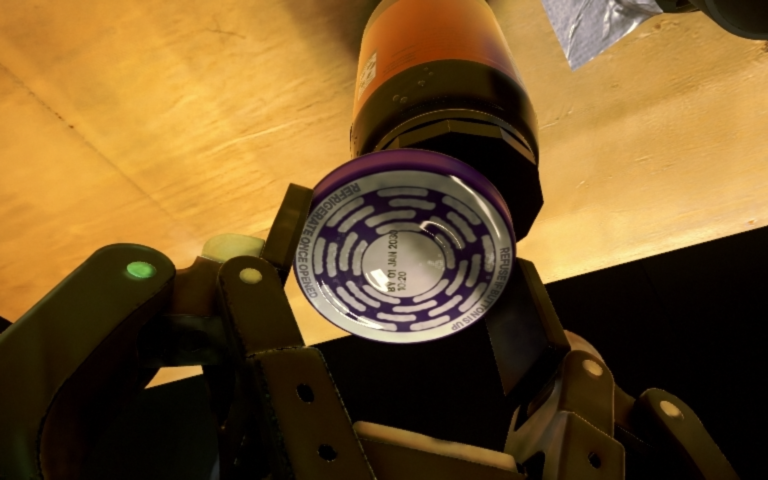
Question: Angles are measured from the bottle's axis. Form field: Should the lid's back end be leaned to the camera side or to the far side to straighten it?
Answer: The back end should be leaned 11° to the far side.
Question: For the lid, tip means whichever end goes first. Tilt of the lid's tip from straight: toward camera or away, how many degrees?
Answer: Away, 11°
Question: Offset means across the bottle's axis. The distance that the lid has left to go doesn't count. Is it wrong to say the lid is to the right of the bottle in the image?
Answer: Yes
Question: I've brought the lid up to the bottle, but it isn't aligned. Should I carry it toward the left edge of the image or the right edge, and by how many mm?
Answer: The right edge, 16.5 mm
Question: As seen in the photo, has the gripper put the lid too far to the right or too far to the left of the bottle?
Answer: It has put it too far to the left.
